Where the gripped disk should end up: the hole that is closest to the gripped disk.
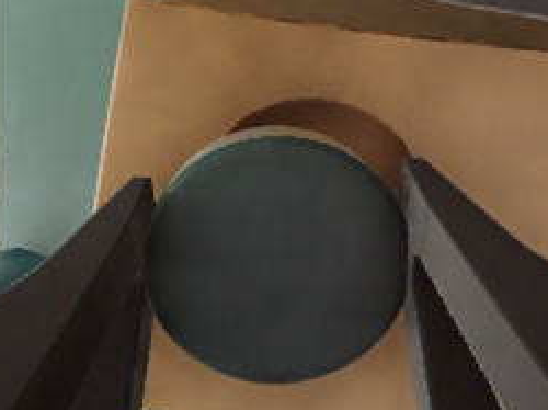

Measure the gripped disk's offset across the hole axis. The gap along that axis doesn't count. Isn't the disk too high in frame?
No

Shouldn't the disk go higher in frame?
Yes

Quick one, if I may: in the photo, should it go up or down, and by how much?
Up, 3 mm

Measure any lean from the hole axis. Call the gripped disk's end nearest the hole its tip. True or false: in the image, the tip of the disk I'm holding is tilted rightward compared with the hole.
False

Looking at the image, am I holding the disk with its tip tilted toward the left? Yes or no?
Yes

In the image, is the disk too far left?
Yes

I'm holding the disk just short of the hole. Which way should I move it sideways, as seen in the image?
Right.

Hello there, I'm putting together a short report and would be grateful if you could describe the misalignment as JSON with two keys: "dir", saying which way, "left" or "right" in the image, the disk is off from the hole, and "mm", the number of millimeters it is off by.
{"dir": "left", "mm": 5}
